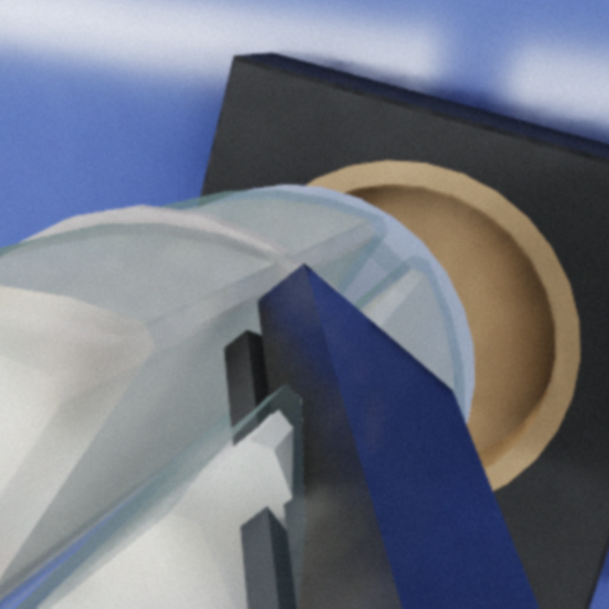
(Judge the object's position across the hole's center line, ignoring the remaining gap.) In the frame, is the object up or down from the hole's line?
It's up from the line in the frame.
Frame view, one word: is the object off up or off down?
up
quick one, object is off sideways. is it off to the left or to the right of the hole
to the left
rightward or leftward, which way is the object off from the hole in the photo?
leftward
